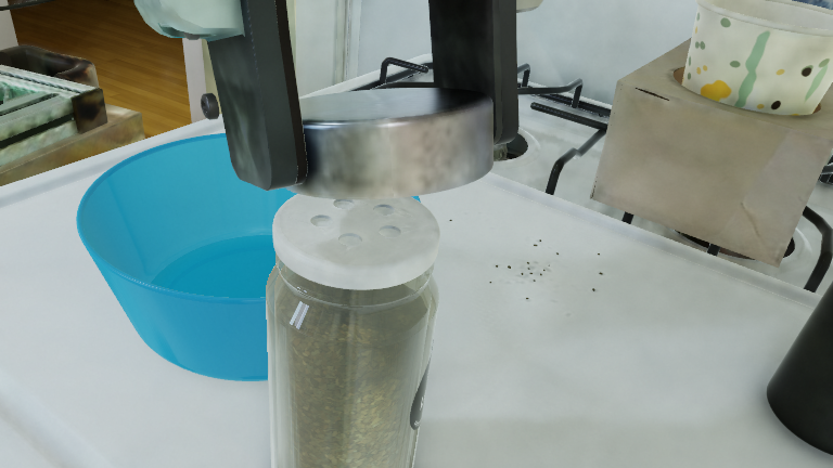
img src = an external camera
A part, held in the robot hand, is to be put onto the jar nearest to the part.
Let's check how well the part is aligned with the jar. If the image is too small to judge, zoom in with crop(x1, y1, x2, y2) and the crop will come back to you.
crop(180, 30, 570, 420)
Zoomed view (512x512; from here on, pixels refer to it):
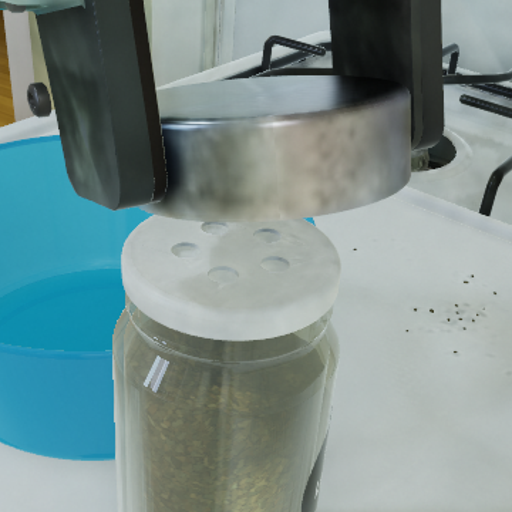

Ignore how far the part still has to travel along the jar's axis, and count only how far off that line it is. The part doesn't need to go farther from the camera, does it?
Yes, it does.

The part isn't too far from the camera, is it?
No, it isn't.

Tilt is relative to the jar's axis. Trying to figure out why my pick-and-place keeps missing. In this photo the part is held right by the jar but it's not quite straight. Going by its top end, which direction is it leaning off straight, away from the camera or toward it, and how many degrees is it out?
Away from the camera, 13°

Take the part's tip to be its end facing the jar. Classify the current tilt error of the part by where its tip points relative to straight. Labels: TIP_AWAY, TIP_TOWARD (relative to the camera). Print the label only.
TIP_TOWARD

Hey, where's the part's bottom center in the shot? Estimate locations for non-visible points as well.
(269, 183)

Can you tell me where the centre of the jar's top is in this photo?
(233, 249)

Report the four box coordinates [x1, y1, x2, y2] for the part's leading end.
[126, 153, 410, 224]

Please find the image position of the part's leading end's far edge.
(273, 153)

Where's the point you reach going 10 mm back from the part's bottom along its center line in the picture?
(264, 120)

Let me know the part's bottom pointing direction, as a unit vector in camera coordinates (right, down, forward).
[0.05, 0.94, 0.34]

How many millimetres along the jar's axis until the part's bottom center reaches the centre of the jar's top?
17.1 mm

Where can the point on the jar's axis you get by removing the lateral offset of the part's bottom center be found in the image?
(238, 161)

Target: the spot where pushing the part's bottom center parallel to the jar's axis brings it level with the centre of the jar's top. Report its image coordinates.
(261, 273)
